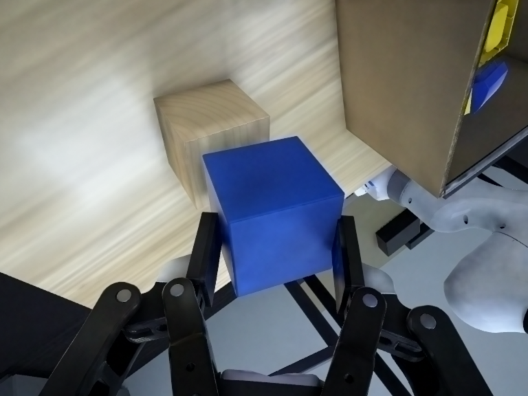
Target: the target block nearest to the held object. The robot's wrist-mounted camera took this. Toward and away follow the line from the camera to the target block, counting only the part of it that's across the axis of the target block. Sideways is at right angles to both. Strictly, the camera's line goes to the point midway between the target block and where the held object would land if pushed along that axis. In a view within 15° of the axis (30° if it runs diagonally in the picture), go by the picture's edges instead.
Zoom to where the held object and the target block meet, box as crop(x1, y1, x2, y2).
crop(150, 60, 360, 270)
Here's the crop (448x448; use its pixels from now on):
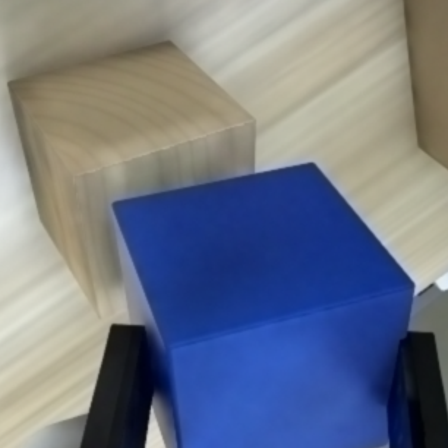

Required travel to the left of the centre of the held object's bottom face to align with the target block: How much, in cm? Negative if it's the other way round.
0.28

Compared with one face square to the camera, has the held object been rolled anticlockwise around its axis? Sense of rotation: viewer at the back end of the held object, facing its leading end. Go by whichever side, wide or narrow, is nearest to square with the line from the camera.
no

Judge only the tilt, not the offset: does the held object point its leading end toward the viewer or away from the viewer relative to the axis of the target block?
away

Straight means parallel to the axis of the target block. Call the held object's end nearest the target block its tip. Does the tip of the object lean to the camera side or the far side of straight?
It leans to the far side, by 10°.

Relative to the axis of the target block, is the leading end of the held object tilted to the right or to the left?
right

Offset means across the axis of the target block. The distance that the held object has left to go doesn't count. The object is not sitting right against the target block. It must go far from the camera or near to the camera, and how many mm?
Near to the camera, by 1.8 mm.

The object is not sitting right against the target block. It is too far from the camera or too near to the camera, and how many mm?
Too far from the camera, by 1.8 mm.

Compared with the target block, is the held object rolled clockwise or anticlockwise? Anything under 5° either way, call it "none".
none
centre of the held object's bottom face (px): (219, 263)
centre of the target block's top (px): (175, 225)
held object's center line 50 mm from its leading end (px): (292, 400)
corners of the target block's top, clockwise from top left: (71, 176), (258, 117), (254, 261), (99, 322)
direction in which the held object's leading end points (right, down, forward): [-0.33, -0.61, 0.72]
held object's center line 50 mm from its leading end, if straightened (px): (330, 399)
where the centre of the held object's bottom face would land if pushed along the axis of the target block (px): (186, 222)
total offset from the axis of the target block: 0.33 cm
